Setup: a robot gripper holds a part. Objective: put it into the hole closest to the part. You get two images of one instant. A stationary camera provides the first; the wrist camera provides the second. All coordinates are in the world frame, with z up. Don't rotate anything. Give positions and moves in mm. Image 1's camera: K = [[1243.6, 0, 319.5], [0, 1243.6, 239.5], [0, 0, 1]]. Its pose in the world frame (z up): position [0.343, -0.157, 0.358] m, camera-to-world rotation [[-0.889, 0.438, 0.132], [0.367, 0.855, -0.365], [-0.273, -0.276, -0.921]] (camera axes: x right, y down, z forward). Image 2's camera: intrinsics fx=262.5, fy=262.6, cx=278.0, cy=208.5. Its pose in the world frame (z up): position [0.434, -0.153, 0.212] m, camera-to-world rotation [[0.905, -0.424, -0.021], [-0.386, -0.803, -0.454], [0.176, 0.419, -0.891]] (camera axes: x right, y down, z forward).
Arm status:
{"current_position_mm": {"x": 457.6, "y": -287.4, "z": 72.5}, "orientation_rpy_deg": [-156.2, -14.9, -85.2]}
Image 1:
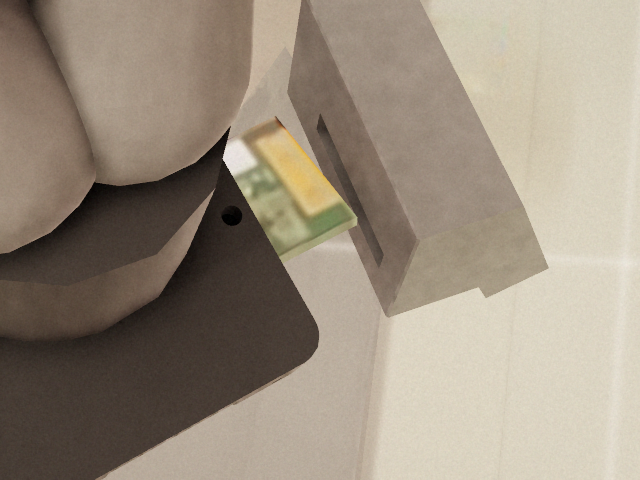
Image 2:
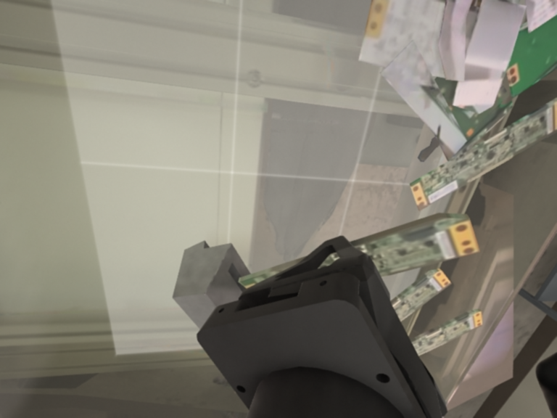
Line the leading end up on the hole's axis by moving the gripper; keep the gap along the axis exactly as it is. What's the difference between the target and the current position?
{"x": -0.1, "y": 9.2, "z": 0.2}
